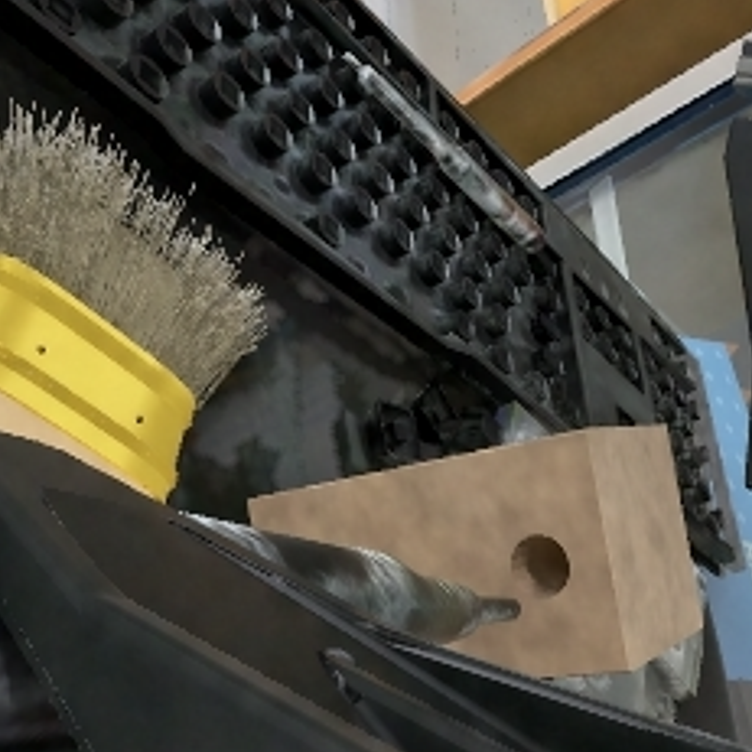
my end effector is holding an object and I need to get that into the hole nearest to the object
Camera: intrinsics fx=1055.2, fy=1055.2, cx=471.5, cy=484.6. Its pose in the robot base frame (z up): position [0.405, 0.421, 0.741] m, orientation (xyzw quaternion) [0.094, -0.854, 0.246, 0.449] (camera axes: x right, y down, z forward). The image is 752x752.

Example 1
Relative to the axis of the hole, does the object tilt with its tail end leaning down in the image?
No
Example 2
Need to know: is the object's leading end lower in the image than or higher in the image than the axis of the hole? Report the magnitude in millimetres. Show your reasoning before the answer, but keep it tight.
Leading end at [510, 609], hole at [539, 567]
Gap along the axis ≈ 14.6 mm
Pushed straight in, it lands at [543, 596]
Its miss has a component of 29.4 px down in the image
Scale that way ≈ 5.11 px/mm
Offset = 29.4 / 5.11 = 5.8 mm
So: Lower, 5.8 mm
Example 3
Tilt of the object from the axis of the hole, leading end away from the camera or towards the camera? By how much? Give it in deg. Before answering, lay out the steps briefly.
If it were straight, the object would be seen about 29° from end-on
It's seen about 22° from end-on
Its tail end leans 29 - 22 = 7° towards the camera, so its leading end points away from the camera
So: Away, 7°
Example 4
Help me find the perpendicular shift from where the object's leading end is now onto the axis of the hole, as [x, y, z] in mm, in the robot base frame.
[2.7, -5.1, 1.4]
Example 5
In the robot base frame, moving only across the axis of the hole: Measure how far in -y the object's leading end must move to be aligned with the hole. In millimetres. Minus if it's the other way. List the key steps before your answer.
Move down in the image ≈ -5.8 mm, along [-0.47, 0.88, 0.00]
Move away from the camera ≈ -1.4 mm, along [0.00, 0.00, -1.00]
y: -5.8 × 0.88 + -1.4 × 0.0 = -5.1 mm
So: 5.1
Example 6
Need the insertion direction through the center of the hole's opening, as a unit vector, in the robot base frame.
[-0.88, -0.47, 0.00]
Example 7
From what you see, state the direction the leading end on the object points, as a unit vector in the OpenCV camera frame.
[0.41, 0.09, 0.91]
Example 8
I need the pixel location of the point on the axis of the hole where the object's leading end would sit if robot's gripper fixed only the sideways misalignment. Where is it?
[506, 577]
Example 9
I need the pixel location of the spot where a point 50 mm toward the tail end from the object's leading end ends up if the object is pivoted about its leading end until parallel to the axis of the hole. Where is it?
[352, 667]
